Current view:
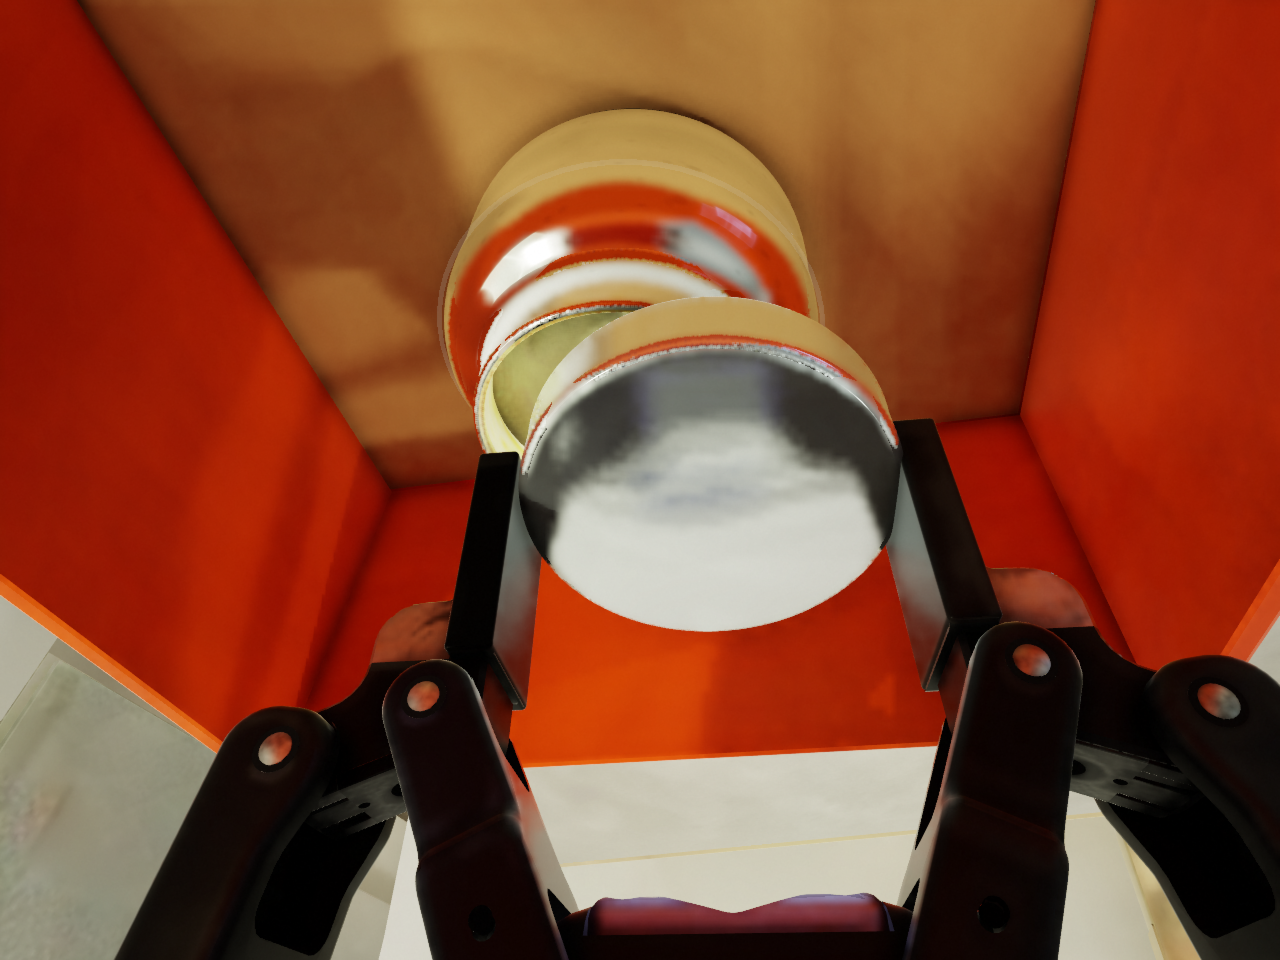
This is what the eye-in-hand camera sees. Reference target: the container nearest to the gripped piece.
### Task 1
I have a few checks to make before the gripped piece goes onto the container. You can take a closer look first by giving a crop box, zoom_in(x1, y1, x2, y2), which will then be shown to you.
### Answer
zoom_in(320, 0, 1090, 770)
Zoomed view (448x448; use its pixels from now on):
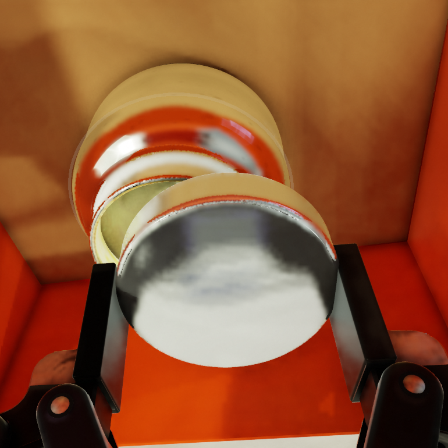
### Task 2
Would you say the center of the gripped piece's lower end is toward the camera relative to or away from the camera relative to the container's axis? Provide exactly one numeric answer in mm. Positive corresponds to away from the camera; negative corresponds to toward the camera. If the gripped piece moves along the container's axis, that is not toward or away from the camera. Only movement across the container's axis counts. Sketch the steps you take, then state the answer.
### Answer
Leading end at x=224, y=267, container at x=176, y=252
Gap along the axis ≈ 12.2 mm
Pushed straight on, it lands at x=224, y=241
Its miss has a component of 11.6 px toward the camera
Scale that way ≈ 2.28 px/mm
Offset = 11.6 / 2.28 = 5.1 mm
=> -5.1
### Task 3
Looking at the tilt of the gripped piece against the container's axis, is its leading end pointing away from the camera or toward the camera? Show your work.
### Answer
If it were straight, the gripped piece would be seen about 44° from end-on
It's seen about 38° from end-on
Its back end leans 44 - 38 = 6° toward the camera, so its leading end points away from the camera
=> Away
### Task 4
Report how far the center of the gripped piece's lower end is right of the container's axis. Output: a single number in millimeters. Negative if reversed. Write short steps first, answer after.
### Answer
Leading end at x=224, y=267, container at x=176, y=252
Gap along the axis ≈ 12.2 mm
Pushed straight on, it lands at x=224, y=241
Its miss has a component of 47.6 px right
Scale that way ≈ 3.03 px/mm
Offset = 47.6 / 3.03 = 15.7 mm
=> 15.7
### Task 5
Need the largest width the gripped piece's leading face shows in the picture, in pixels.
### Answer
211
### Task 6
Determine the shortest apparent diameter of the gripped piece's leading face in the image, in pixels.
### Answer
168
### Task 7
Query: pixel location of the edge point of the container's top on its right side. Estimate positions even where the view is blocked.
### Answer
x=264, y=254
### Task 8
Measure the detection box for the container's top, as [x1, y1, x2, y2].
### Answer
[88, 176, 264, 309]
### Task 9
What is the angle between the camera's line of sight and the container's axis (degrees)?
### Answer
42
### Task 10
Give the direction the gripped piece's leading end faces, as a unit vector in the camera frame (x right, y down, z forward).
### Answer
[0.04, -0.63, 0.78]
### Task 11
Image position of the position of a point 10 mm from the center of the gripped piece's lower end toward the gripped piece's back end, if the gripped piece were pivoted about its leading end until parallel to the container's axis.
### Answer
x=225, y=291
